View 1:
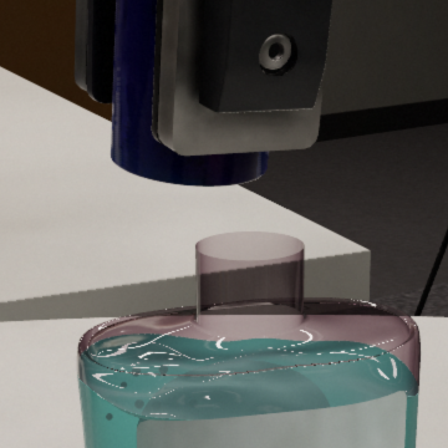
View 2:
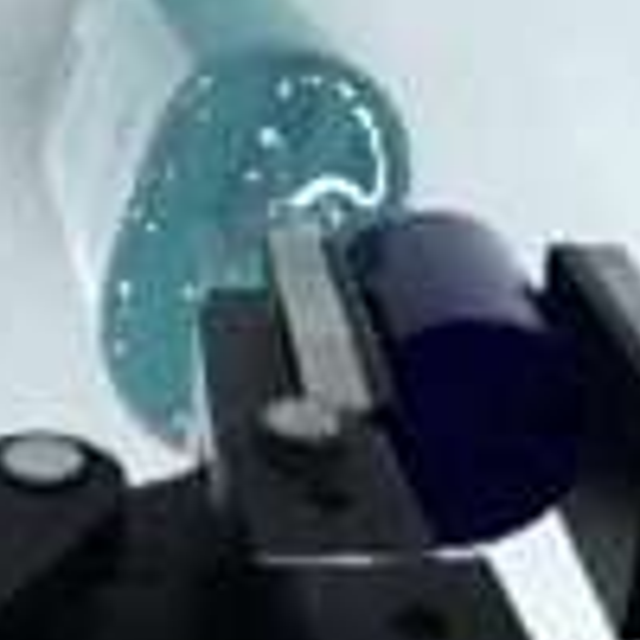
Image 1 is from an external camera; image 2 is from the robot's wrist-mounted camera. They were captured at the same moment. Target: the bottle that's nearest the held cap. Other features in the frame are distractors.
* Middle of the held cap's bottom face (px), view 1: (189, 162)
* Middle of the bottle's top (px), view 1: (251, 318)
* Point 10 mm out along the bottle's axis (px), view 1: (251, 249)
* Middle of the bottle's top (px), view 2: (263, 274)
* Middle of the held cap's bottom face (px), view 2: (421, 311)
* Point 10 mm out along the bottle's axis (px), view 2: (281, 308)
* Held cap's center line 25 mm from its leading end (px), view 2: (463, 431)
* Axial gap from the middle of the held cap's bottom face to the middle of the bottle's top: 20.3 mm
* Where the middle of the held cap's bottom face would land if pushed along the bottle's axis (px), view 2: (371, 242)
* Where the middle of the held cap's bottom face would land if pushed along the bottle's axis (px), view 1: (192, 299)

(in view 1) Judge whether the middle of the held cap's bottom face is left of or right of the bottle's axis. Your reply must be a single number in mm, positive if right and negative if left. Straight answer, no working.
-8.5

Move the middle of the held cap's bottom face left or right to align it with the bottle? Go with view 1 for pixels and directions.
Right

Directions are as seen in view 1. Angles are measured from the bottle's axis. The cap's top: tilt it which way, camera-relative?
Away from the camera.

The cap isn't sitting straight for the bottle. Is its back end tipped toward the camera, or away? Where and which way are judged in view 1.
Toward

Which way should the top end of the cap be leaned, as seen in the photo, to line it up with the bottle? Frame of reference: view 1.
Left

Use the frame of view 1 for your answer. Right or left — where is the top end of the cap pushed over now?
It is pushed over to the right.

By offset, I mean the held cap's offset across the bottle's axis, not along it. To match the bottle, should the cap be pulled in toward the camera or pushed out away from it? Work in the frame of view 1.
Pulled in

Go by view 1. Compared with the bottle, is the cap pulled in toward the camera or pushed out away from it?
Pushed out

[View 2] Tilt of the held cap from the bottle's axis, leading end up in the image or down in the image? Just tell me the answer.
Up

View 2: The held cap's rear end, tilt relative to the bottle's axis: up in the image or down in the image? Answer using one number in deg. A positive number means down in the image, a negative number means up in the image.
2.9

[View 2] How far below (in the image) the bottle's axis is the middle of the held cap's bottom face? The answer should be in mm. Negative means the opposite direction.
-3.3

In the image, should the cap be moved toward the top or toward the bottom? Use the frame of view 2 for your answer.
Bottom
